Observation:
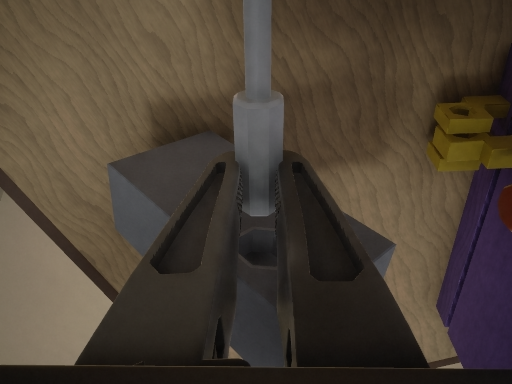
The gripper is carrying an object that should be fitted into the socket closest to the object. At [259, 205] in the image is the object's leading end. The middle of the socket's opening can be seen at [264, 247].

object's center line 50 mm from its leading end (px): [257, 13]
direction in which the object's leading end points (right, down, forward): [0.01, 0.84, 0.54]
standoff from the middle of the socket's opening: 20.0 mm
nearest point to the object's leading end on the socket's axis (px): [271, 195]
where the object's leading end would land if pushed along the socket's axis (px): [253, 257]
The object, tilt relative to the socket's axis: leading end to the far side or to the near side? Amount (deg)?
near side, 2°
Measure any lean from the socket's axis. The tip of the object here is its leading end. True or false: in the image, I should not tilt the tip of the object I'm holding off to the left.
False
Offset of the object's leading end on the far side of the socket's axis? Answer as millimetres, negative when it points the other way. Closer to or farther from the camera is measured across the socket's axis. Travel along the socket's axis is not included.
-5.5
